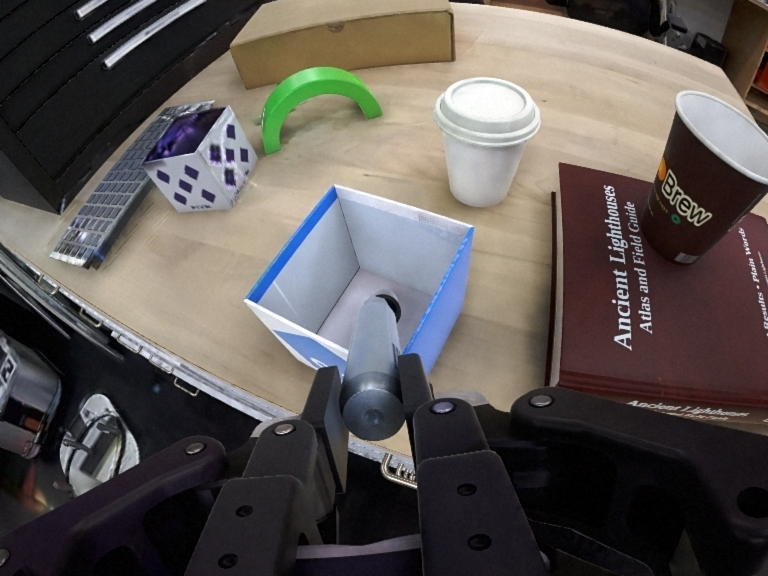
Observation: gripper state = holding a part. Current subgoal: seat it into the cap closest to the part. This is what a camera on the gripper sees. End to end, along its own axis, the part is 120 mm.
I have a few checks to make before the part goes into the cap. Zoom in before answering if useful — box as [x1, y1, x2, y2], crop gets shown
[320, 270, 420, 370]
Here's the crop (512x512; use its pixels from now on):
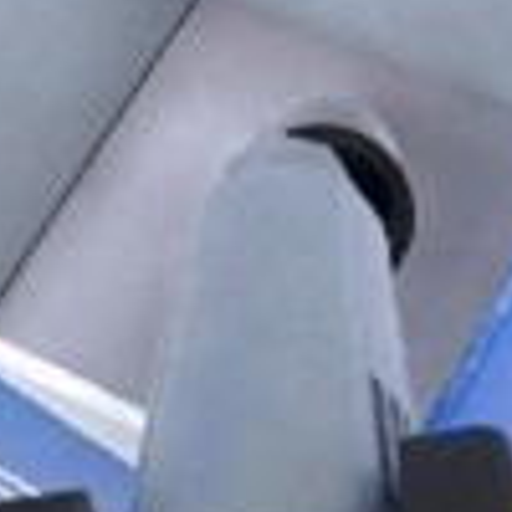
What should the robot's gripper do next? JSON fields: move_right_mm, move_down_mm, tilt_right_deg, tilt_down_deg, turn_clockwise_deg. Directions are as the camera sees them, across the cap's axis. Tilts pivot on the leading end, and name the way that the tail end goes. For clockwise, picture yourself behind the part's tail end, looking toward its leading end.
{"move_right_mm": 3.9, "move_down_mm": 3.2, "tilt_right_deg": -1, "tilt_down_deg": -5, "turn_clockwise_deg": 0}
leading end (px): (286, 203)
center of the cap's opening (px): (321, 218)
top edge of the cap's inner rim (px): (321, 142)
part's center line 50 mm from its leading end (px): (282, 351)
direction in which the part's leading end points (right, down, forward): [-0.01, -0.20, 0.98]
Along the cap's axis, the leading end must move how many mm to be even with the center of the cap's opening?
Unclear when looking along the axis: probably 3 to 26 mm. A look from the side would settle it.
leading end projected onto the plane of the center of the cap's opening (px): (287, 191)
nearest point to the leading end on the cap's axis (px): (320, 231)
